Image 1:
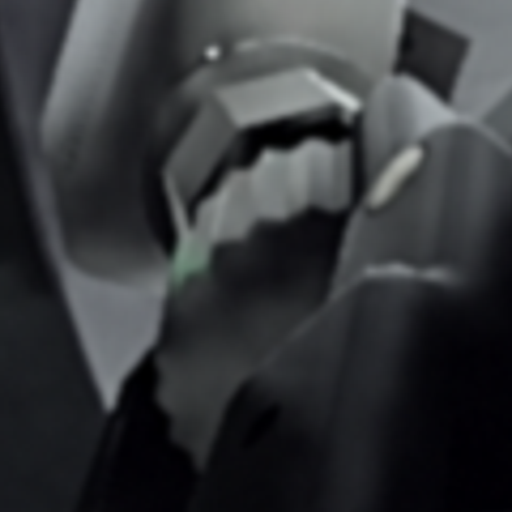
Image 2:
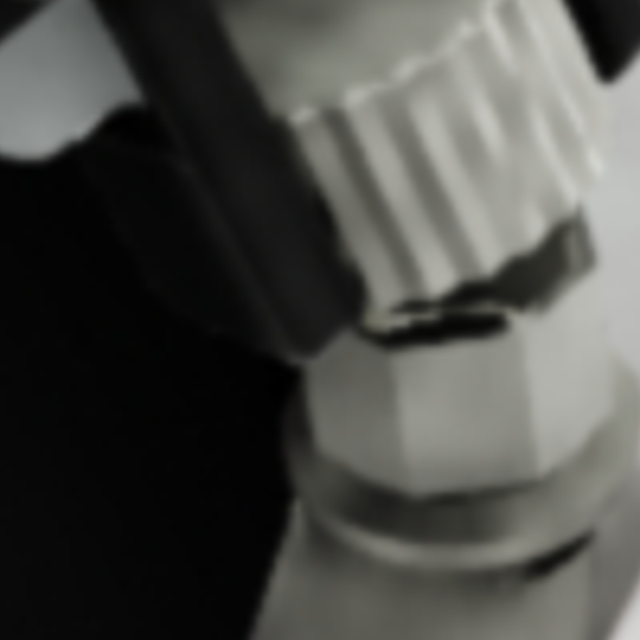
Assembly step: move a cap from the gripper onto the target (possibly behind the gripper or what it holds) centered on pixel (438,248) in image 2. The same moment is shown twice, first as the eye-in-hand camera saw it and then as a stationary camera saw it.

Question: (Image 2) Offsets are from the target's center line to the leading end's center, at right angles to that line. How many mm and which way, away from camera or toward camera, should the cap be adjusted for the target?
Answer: 3.8 mm away from the camera.
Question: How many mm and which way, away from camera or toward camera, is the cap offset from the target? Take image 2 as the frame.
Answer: 3.8 mm toward the camera.
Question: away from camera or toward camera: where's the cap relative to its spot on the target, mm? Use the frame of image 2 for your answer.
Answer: toward camera, 3.8 mm
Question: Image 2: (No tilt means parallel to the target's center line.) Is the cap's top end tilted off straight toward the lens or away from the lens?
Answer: Away from the lens, 2 degrees.
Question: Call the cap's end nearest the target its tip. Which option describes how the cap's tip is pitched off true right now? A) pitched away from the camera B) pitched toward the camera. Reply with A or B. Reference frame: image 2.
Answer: B
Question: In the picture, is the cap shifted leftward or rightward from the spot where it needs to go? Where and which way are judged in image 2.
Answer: It's shifted leftward.
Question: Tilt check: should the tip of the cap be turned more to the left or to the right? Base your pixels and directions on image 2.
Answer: left
